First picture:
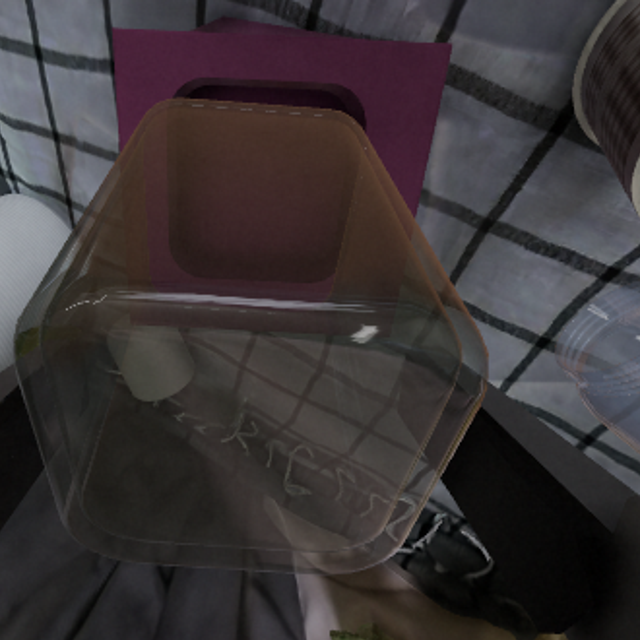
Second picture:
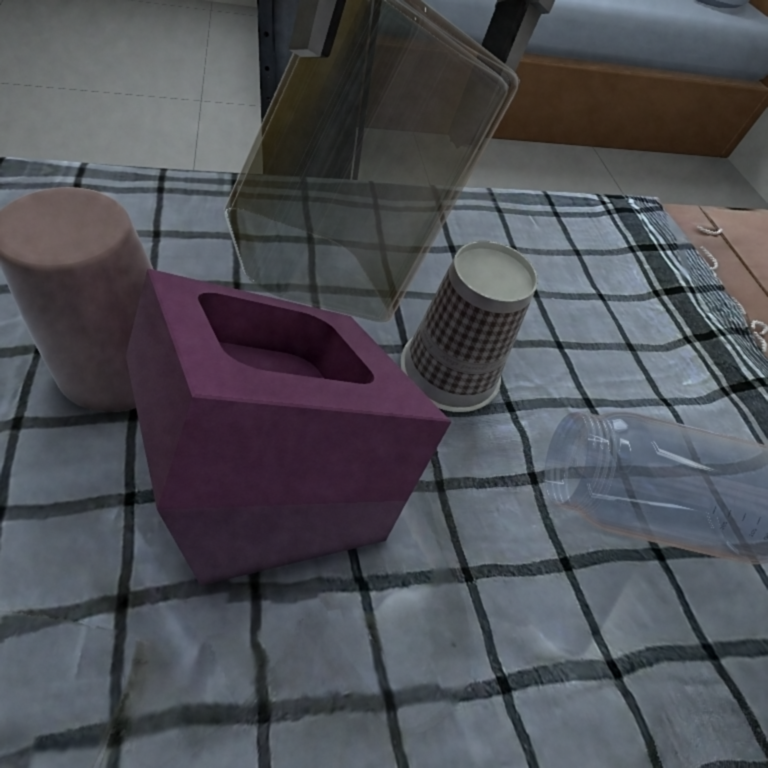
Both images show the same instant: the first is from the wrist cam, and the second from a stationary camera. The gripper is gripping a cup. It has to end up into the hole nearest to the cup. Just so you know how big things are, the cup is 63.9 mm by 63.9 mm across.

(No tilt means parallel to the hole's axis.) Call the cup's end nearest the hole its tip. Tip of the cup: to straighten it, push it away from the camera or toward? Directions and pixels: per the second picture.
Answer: Toward
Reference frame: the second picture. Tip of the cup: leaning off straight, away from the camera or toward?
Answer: Away
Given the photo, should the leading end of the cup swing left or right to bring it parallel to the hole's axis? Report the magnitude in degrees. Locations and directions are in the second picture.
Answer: right, 5°
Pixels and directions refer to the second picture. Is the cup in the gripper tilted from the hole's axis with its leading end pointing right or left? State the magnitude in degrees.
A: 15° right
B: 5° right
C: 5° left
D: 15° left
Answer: C
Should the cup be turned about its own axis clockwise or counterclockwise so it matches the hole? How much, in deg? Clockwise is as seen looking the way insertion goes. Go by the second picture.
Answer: counterclockwise, 1°
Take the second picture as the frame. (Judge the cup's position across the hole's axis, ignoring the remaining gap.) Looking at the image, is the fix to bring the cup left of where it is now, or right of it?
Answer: The fix is to bring it right.
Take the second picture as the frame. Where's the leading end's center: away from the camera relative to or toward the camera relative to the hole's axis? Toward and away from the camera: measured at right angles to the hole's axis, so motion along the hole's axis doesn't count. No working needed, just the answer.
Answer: toward
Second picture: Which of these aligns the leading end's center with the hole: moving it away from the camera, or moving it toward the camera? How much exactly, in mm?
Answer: away, 7.8 mm
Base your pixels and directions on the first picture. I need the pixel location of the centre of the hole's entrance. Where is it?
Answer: (261, 189)
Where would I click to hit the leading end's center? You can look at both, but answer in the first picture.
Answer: (246, 222)
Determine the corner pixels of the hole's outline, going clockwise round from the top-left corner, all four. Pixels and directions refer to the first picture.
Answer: (165, 75), (372, 85), (341, 284), (169, 276)
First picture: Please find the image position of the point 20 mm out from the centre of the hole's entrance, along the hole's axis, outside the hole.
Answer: (263, 196)
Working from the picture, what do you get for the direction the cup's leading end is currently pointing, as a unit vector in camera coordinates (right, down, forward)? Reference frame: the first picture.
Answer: [0.03, -0.61, 0.79]
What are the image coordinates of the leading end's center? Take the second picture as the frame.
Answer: (308, 264)
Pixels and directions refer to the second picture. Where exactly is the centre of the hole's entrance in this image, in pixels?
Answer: (287, 336)
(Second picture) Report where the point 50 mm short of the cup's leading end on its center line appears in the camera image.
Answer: (367, 145)
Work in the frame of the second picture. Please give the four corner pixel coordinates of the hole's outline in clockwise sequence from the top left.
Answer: (192, 287), (324, 317), (385, 387), (230, 365)
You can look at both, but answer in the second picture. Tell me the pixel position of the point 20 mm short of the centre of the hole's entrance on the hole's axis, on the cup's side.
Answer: (302, 295)
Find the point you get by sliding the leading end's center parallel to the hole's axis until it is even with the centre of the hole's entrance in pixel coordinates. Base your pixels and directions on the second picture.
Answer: (280, 340)
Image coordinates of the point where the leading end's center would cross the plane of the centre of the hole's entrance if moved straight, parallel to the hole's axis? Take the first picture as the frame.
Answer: (245, 205)
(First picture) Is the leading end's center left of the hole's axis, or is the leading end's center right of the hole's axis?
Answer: left
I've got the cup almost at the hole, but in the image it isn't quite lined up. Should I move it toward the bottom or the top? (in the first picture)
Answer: top
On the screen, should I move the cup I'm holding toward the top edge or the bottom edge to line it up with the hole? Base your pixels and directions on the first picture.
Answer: top
